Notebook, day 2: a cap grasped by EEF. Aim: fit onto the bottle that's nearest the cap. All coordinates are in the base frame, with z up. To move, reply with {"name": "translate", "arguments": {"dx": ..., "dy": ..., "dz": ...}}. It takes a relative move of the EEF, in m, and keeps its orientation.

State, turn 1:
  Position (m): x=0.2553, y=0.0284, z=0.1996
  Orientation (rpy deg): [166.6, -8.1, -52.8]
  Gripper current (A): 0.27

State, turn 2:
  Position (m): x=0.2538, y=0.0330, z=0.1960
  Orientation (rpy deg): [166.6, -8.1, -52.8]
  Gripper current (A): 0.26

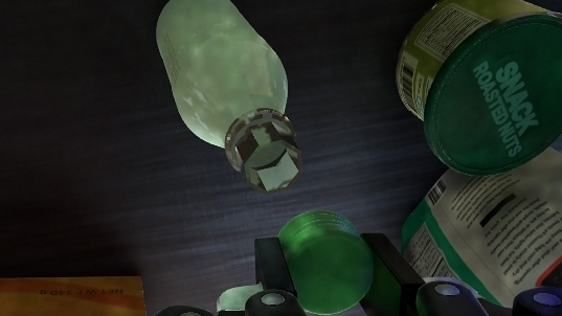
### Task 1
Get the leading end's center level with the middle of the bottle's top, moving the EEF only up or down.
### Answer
{"name": "translate", "arguments": {"dx": 0.0000, "dy": 0.0000, "dz": -0.0308}}
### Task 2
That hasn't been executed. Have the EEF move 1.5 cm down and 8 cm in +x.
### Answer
{"name": "translate", "arguments": {"dx": 0.0800, "dy": 0.0000, "dz": -0.0150}}
